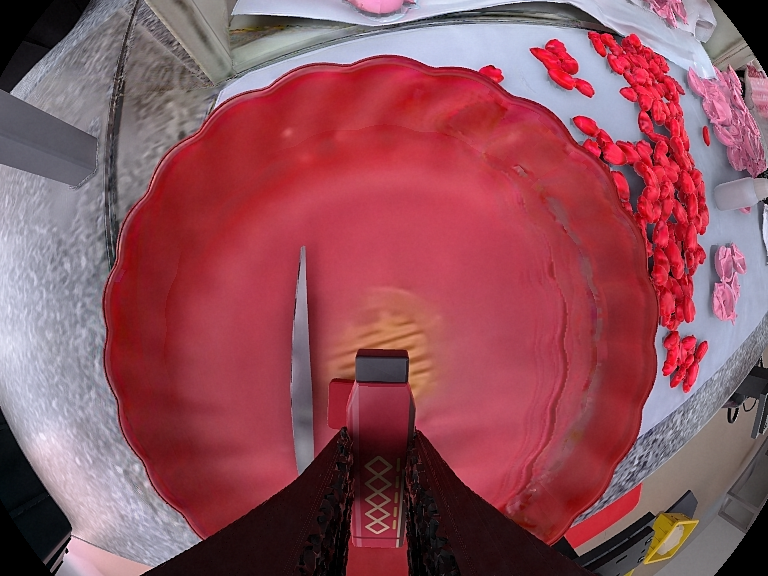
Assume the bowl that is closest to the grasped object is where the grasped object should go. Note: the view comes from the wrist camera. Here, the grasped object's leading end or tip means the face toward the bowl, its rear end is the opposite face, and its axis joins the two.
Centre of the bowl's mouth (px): (384, 403)
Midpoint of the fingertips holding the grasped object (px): (380, 441)
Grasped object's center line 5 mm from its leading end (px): (379, 470)
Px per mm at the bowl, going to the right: 3.0
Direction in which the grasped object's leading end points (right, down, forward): [0.00, -0.10, 1.00]
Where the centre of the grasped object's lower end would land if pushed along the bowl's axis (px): (379, 443)
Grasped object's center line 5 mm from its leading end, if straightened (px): (380, 469)
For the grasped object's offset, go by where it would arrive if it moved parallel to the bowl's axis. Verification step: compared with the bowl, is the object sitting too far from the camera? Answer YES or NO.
YES
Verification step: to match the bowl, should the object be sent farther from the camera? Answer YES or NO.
NO
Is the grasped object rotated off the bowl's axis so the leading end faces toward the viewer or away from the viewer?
Toward
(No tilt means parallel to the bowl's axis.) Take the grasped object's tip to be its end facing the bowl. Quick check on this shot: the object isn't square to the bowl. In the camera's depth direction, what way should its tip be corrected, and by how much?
Away from the camera, 4°
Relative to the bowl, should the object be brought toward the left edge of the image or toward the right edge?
It should be brought toward the right edge.
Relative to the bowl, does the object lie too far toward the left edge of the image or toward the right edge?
It lies too far toward the left edge.
